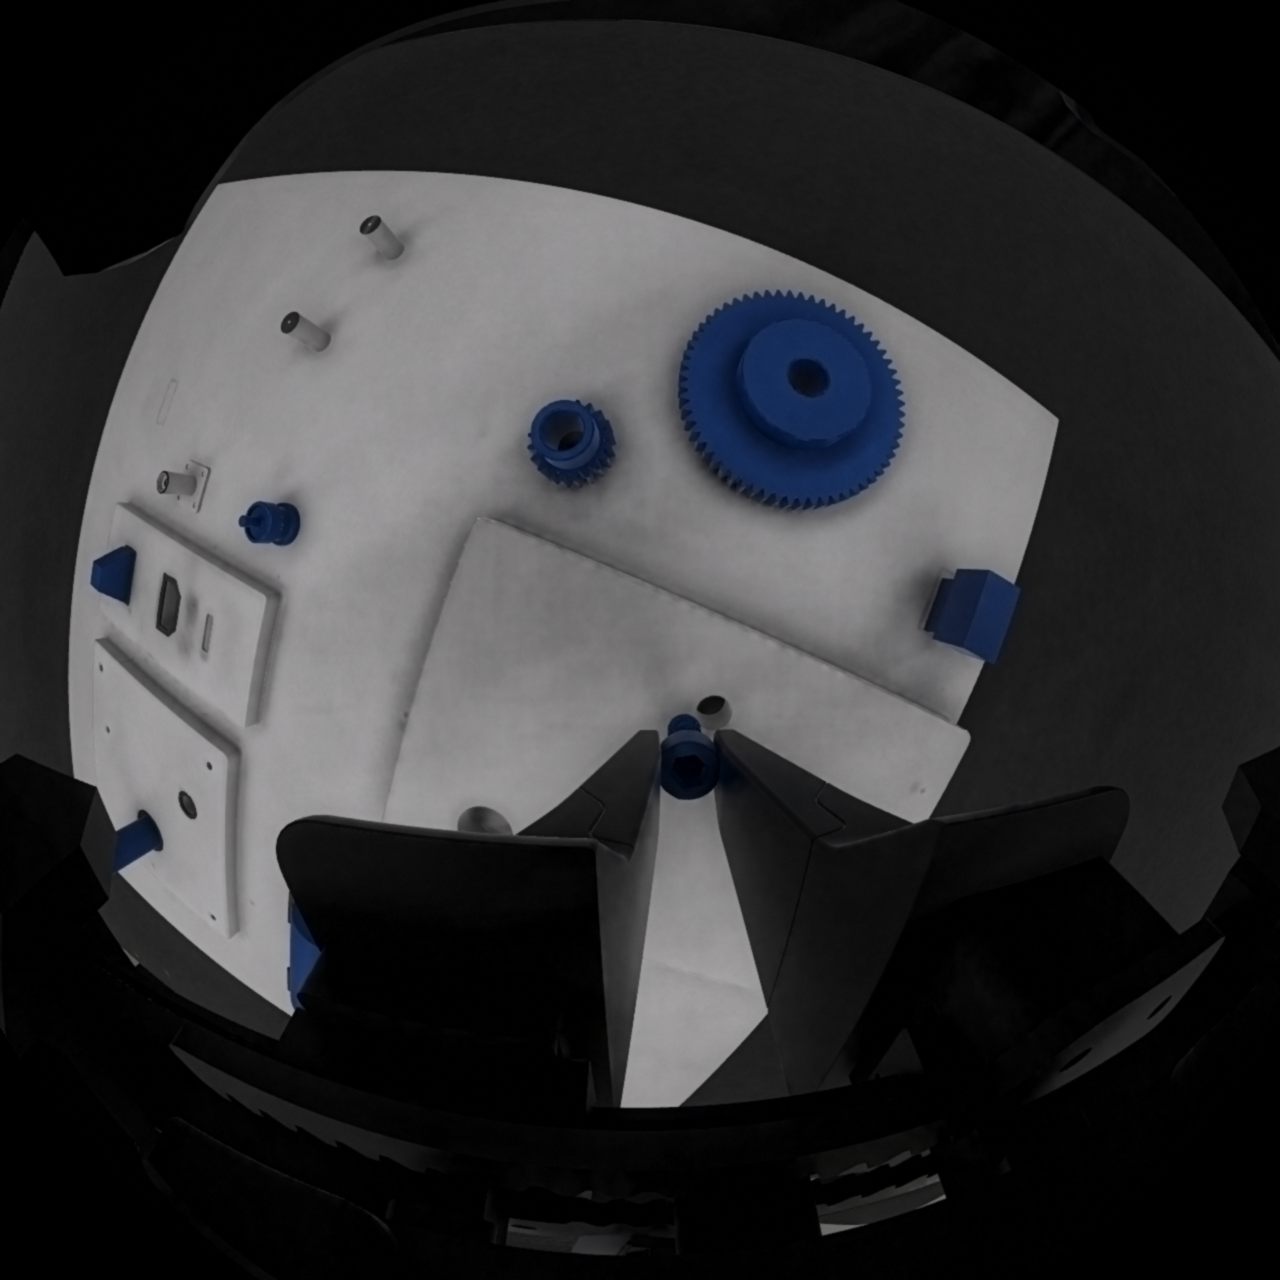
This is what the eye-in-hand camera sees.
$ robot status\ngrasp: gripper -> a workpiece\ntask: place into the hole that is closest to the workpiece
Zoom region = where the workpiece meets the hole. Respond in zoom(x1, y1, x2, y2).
zoom(620, 670, 770, 820)
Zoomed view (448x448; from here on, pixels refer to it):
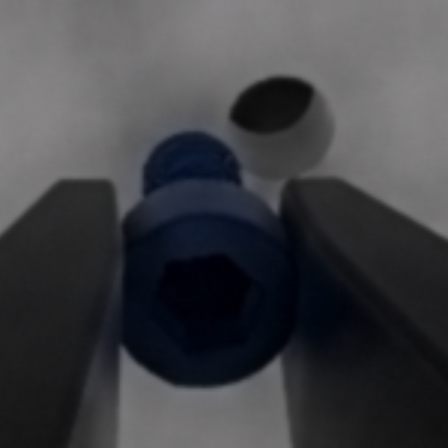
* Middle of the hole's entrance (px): (280, 128)
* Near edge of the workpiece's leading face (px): (179, 130)
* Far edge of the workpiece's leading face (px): (201, 221)
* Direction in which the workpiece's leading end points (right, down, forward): [0.04, -0.13, 0.99]
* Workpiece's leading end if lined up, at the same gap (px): (283, 138)
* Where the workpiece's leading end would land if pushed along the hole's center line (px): (189, 166)

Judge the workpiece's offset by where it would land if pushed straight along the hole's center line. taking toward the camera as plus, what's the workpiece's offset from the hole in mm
-1.4 mm

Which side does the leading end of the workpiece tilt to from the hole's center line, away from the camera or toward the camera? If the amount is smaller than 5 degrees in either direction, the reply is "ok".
ok
